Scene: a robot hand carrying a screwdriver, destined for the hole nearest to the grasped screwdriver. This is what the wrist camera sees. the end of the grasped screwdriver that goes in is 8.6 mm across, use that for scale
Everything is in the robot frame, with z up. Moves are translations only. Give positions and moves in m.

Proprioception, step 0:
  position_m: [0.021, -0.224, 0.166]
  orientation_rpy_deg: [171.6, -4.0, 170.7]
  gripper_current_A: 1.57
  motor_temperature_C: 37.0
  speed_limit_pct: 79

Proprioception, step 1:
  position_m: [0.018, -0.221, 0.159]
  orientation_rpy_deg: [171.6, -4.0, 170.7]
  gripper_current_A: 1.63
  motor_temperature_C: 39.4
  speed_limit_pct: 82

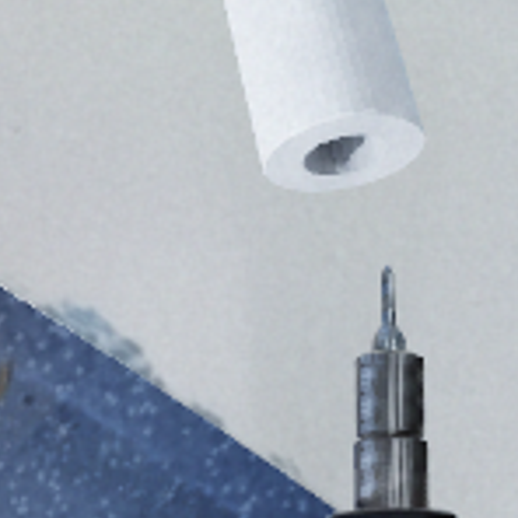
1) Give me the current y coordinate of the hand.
-0.221 m

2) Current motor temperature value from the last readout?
39.4 C
